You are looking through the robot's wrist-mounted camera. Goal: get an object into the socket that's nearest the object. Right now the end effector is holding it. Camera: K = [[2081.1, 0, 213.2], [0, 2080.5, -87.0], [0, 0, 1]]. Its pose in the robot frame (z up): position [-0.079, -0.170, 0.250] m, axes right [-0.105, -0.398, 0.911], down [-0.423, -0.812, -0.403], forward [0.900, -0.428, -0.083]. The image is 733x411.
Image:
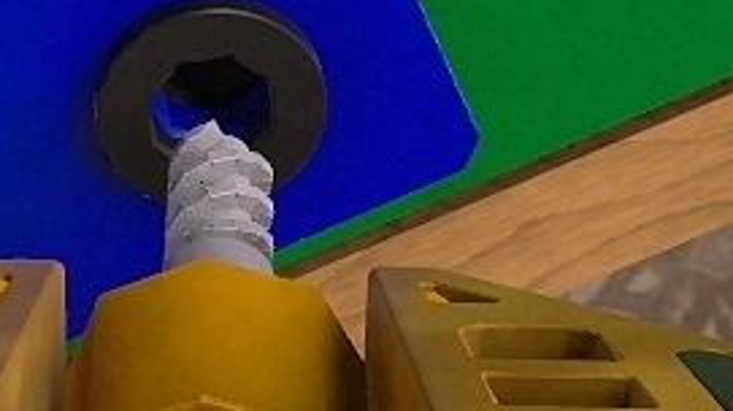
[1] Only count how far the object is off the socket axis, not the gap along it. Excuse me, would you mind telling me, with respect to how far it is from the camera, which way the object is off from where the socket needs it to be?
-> Too near the camera
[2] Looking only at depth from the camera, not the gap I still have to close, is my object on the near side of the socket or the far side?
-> It's on the near side.
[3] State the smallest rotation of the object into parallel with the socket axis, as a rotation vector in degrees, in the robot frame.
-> [0, 9, -4]
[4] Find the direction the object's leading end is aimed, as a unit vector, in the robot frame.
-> [0.98, 0.07, 0.17]
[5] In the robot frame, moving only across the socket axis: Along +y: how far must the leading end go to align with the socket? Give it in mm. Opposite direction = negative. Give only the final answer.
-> -0.9
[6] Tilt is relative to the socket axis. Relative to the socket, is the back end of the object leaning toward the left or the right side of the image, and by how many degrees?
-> Toward the left side, 8 degrees
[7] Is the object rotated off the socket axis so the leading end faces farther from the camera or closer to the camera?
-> closer
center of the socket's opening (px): (212, 113)
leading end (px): (220, 156)
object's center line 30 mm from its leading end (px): (215, 379)
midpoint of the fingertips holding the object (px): (210, 316)
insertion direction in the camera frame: [-0.10, -0.42, 0.90]
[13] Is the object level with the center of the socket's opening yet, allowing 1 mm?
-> no
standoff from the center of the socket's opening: 9.7 mm
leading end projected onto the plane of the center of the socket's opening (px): (210, 106)
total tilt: 10°
